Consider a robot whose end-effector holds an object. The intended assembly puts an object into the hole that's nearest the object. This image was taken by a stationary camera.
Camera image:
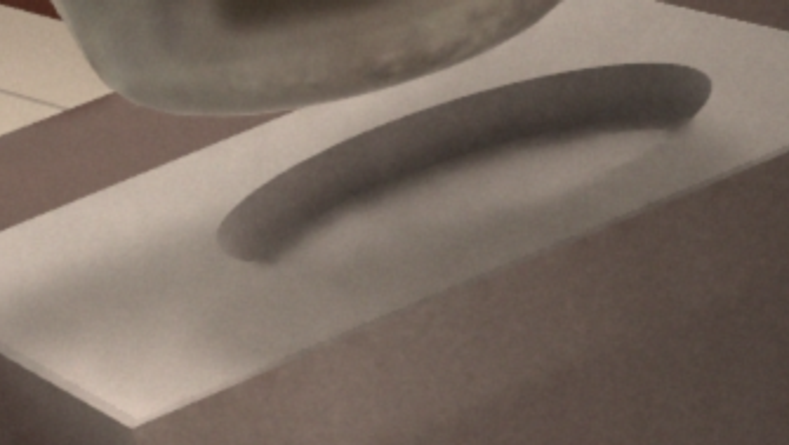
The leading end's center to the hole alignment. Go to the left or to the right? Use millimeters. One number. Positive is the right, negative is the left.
12.0
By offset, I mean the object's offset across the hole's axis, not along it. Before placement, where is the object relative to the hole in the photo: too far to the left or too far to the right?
It's too far to the left.
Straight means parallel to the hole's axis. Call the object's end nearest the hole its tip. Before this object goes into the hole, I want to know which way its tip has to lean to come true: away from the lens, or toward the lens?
Away from the lens
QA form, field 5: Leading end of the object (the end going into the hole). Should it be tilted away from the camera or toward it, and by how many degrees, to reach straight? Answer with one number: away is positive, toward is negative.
2°
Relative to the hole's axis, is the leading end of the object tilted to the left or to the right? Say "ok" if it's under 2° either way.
Left
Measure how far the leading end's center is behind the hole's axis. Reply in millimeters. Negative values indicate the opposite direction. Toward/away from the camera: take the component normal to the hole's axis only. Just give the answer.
-3.6
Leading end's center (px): (356, 70)
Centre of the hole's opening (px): (460, 160)
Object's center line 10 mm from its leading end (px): (341, 12)
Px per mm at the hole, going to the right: 6.0
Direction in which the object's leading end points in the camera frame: [0.25, 0.93, 0.26]
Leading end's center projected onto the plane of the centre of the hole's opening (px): (394, 187)
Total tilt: 4°
